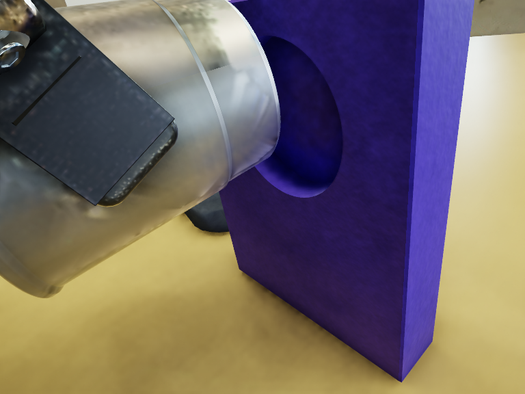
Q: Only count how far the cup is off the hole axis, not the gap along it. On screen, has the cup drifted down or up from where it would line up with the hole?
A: Up

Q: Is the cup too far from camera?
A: Yes

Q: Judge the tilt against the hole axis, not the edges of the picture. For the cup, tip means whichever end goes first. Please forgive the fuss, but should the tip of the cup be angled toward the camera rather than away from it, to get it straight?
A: No

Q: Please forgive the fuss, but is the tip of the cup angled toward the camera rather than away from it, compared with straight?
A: Yes

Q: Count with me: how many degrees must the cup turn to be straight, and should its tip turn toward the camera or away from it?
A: 11 degrees, away from the camera.
